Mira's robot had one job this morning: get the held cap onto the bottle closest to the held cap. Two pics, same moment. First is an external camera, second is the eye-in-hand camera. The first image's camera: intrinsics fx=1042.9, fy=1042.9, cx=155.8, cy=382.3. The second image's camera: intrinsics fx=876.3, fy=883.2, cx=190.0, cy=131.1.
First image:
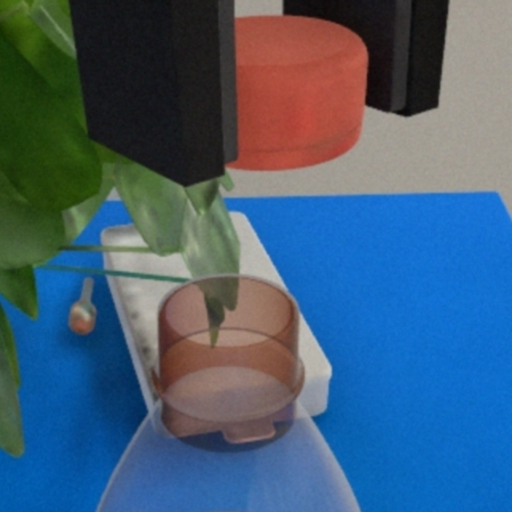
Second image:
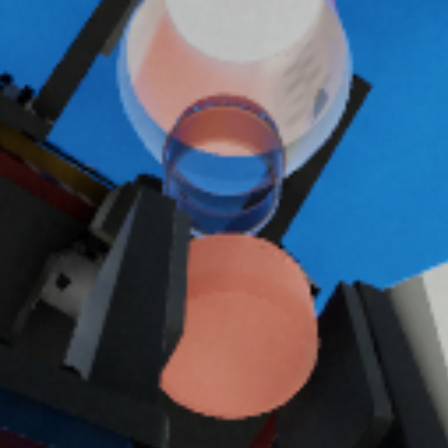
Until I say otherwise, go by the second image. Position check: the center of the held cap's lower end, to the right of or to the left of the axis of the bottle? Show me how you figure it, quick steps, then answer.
Leading end at (230, 302), bottle at (221, 190)
Gap along the axis ≈ 33.1 mm
Pushed straight on, it lands at (235, 210)
Its miss has a component of 16.4 px to the right
Scale that way ≈ 4.63 px/mm
Offset = 16.4 / 4.63 = 3.5 mm
Final answer: right

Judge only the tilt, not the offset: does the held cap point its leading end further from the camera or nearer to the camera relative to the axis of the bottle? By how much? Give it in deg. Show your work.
Leading end at (230, 302)
10 mm back along its center line: (229, 335)
If it were straight, that would be at (227, 337)
The difference has a component of 1.6 px nearer to the camera
At about 4.71 px/mm, that's 1.6 / 4.71 = 0.3 mm
Its rear end leans asin(0.3 / 10) = 2° that way, so its leading end points further from the camera
Final answer: further, 2°

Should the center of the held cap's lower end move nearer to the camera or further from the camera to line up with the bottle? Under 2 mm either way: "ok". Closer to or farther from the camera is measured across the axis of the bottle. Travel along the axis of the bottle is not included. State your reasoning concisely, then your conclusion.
The second image: leading end at (230, 302), bottle at (221, 190)
The first image: leading end at (266, 134), bottle at (228, 310)
Let g be the gap along the axis, d the offset away from the second image's camera, and s the offset to the right in the second image
s ≈ 3.5 mm
In the second image it looks 20.0 mm out along the axis: 0.48 g + 0.87 d - 0.02 s = 20.0
In the first image it looks 27.9 mm out along the axis: 0.83 g - 0.29 d + 0.47 s = 27.9
Solving: g = 33.3 mm, d = 4.7 mm
Final answer: nearer

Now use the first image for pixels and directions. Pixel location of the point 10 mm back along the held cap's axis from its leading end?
(267, 71)

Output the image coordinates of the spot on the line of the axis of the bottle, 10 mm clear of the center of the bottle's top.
(228, 261)

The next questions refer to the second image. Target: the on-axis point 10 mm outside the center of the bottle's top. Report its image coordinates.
(218, 214)

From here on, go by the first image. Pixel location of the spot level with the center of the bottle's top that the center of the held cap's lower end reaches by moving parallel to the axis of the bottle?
(260, 308)
